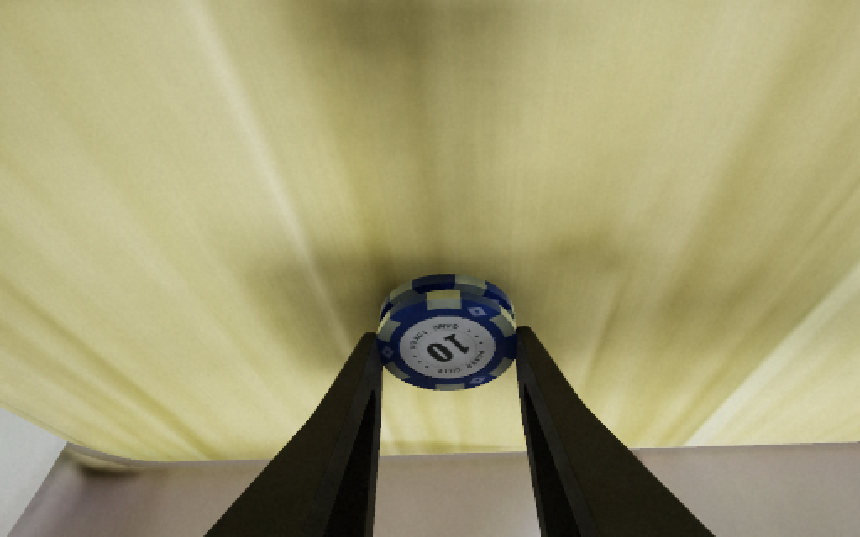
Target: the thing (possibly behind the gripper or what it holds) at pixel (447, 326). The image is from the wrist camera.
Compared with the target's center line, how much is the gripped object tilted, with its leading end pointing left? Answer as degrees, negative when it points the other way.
0
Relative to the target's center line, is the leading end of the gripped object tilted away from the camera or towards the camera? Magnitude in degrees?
away, 8°
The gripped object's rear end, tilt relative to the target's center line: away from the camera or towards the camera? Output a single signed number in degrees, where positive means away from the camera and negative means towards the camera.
-8
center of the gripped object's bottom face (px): (447, 340)
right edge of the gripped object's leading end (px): (517, 339)
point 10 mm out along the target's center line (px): (447, 355)
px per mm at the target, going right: 3.4
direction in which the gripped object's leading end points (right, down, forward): [0.01, -0.64, 0.77]
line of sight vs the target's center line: 56°
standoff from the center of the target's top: 5.6 mm
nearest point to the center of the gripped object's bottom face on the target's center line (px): (447, 342)
